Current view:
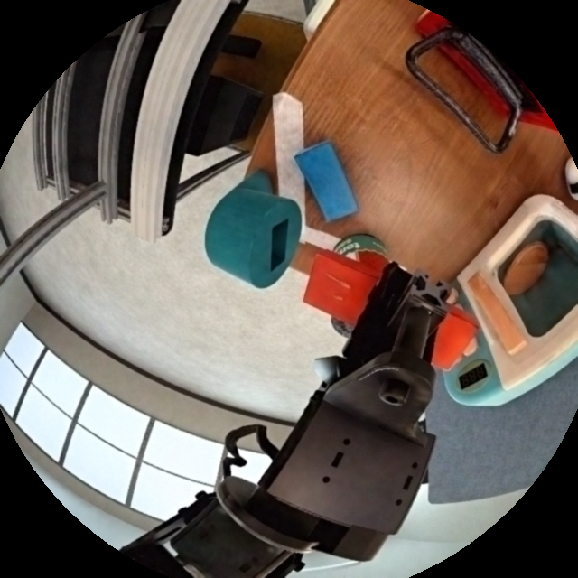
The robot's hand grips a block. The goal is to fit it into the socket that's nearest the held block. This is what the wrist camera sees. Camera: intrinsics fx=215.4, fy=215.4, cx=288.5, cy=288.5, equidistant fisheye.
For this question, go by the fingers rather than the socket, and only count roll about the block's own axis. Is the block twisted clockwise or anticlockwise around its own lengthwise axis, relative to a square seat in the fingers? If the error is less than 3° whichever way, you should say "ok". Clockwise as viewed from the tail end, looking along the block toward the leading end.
clockwise

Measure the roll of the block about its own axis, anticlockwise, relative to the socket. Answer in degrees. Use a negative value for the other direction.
-17.0

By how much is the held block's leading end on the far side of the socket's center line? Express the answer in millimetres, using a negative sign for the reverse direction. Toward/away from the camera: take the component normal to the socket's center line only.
-6.3

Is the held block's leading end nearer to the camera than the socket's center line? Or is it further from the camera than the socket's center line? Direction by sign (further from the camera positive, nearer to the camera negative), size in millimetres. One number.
-6.3

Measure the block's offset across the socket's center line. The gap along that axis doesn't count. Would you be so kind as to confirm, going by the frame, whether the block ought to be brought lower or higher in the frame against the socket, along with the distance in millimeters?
Higher, 8.0 mm

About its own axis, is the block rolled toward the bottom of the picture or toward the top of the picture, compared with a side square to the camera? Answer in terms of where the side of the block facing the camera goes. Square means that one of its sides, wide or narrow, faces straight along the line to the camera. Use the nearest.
down
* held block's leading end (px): (314, 274)
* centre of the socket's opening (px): (279, 245)
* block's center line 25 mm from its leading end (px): (357, 293)
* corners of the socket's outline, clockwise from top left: (272, 227), (288, 218), (285, 259), (270, 272)
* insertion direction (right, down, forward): [-0.85, -0.40, 0.34]
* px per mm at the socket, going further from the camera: 0.7
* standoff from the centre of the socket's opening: 28.9 mm
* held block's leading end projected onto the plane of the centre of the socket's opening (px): (269, 256)
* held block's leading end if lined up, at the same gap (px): (322, 262)
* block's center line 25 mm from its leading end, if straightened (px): (357, 293)
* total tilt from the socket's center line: 2.1°
